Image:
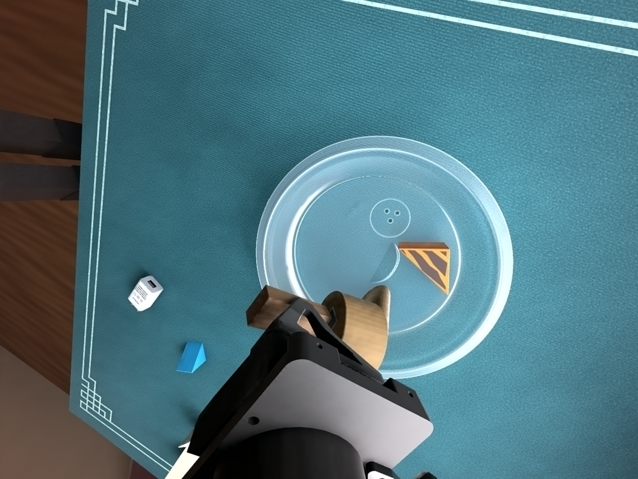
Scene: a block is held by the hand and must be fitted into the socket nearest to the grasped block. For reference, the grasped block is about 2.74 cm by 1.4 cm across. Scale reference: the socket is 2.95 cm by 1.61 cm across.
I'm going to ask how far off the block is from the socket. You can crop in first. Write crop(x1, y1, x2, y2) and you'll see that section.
crop(230, 280, 360, 410)
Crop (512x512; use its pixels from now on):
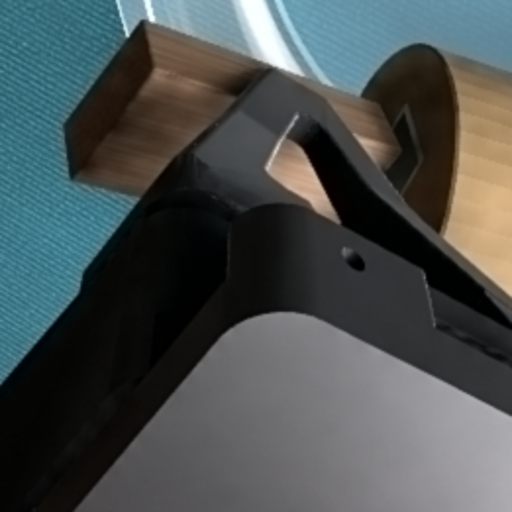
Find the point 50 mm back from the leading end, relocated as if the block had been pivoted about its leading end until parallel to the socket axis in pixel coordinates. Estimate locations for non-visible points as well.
(122, 107)
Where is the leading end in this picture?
(352, 173)
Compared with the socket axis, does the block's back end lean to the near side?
yes
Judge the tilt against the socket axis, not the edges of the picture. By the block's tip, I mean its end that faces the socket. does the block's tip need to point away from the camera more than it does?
no
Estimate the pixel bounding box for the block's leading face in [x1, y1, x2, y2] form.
[304, 102, 404, 245]
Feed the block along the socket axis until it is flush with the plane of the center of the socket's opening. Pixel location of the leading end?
(381, 181)
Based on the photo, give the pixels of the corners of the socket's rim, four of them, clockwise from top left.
(403, 110), (419, 162), (354, 270), (344, 213)
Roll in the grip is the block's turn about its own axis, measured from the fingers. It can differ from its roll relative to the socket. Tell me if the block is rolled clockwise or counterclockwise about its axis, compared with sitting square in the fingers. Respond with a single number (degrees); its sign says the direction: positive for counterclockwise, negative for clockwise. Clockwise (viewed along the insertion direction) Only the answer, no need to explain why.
0
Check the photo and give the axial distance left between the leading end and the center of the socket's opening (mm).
6.8 mm
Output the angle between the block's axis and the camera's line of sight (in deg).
50 deg
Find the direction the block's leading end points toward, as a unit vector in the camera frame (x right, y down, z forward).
[0.73, 0.40, 0.54]
